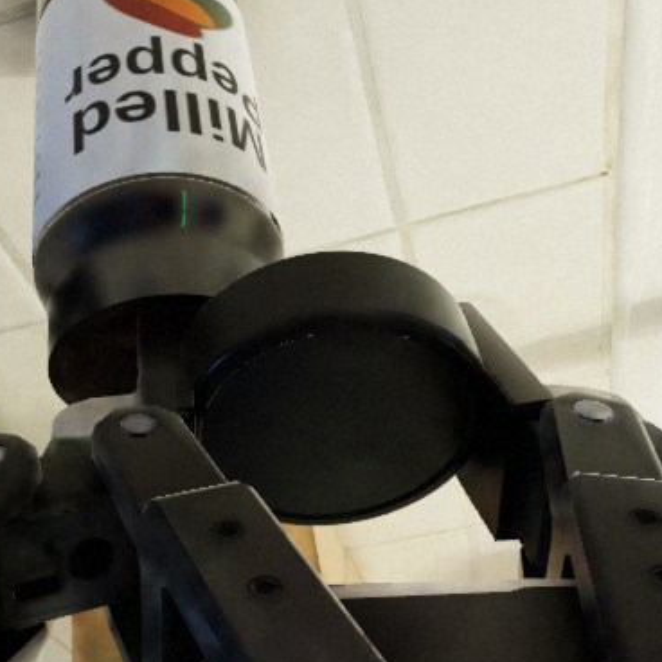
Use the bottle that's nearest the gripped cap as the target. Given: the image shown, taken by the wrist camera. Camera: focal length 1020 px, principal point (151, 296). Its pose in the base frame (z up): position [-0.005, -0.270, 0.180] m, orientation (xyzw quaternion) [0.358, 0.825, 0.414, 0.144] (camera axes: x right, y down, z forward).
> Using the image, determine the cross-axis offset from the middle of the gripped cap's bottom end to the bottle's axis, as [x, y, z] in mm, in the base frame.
[23.7, -8.5, 0.0]

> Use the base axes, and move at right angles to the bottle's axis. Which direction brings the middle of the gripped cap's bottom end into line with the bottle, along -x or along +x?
+x

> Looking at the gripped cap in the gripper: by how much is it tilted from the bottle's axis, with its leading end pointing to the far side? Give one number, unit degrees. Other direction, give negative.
12

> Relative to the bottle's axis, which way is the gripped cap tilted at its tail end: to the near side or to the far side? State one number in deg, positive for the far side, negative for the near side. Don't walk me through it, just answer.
-12

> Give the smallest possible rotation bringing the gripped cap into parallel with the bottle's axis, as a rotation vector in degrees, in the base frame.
[-10, 7, 0]

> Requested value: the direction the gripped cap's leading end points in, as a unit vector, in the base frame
[0.12, 0.17, -0.98]

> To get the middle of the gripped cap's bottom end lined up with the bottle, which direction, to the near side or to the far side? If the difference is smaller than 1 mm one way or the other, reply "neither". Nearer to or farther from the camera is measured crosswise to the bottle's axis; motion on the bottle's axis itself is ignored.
far side

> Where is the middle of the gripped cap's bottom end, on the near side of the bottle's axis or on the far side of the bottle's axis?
near side

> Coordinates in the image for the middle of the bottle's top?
(167, 368)

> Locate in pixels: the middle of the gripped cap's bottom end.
(320, 364)

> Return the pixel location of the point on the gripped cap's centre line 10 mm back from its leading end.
(331, 412)

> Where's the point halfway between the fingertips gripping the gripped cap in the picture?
(300, 356)

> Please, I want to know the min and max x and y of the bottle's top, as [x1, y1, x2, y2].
[47, 294, 287, 430]

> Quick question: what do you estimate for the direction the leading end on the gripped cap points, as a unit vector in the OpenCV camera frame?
[-0.03, -0.64, 0.77]

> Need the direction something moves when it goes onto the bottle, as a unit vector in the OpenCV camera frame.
[-0.06, -0.79, 0.62]

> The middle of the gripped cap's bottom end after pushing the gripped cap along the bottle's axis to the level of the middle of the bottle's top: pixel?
(312, 322)
